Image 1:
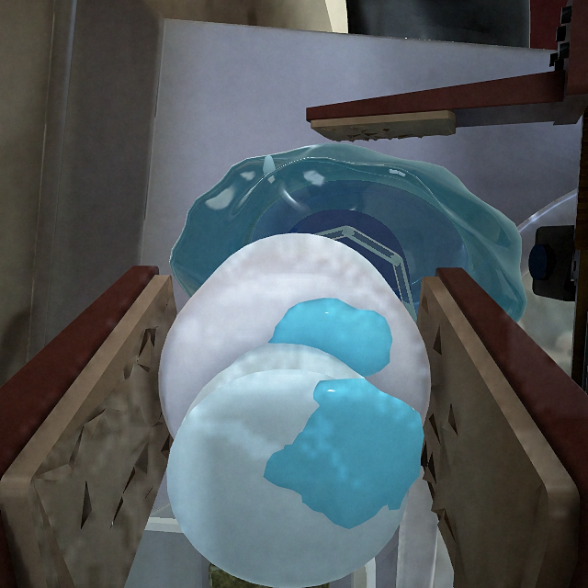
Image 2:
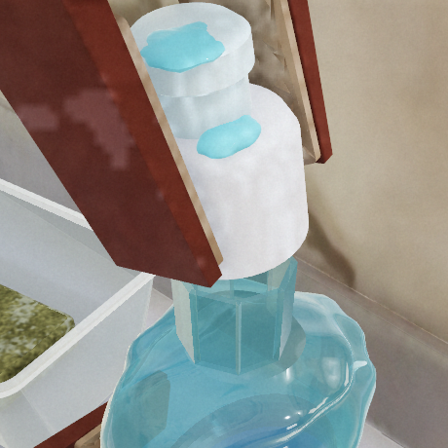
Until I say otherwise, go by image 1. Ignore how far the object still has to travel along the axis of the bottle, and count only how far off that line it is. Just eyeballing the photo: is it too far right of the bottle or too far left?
It's too far left.
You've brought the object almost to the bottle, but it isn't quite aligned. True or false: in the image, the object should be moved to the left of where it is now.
False
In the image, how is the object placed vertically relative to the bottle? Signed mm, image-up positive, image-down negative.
-3.8 mm
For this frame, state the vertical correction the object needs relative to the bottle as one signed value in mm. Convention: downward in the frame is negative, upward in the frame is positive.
+3.8 mm
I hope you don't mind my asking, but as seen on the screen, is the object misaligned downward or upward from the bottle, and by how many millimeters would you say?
Downward, 3.8 mm
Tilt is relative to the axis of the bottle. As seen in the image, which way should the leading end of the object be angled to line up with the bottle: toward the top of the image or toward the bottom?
bottom
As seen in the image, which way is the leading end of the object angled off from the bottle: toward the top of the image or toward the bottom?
top
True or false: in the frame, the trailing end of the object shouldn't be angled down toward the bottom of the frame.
True
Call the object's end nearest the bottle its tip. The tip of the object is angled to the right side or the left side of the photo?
It is angled to the left side.
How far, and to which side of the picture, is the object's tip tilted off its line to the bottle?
8° to the left
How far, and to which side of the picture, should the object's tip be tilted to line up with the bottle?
8° to the right
